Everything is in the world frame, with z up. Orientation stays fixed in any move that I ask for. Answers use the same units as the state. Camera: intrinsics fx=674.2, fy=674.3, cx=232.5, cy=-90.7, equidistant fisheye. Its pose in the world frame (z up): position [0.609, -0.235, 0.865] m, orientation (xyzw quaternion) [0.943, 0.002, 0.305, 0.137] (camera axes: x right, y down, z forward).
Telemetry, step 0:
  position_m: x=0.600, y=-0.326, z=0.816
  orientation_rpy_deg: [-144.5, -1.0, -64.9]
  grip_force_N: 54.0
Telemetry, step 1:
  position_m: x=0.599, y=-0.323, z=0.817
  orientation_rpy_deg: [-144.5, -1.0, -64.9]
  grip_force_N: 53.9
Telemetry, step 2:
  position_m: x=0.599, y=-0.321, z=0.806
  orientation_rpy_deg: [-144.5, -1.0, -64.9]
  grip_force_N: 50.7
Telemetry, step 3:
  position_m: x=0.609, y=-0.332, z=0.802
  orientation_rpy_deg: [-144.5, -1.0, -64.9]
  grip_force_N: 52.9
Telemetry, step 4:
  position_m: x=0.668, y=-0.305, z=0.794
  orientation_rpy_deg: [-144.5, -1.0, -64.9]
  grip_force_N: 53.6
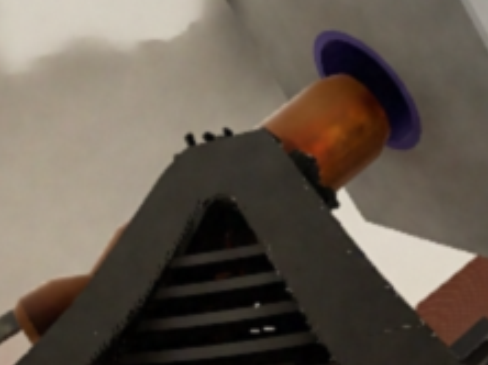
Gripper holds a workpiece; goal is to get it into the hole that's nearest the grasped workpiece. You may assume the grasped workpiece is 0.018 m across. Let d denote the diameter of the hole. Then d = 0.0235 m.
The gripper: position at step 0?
x=0.600, y=-0.326, z=0.816
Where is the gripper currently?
x=0.668, y=-0.305, z=0.794
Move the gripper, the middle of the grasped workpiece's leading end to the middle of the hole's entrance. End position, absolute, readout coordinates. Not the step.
x=0.671, y=-0.304, z=0.792
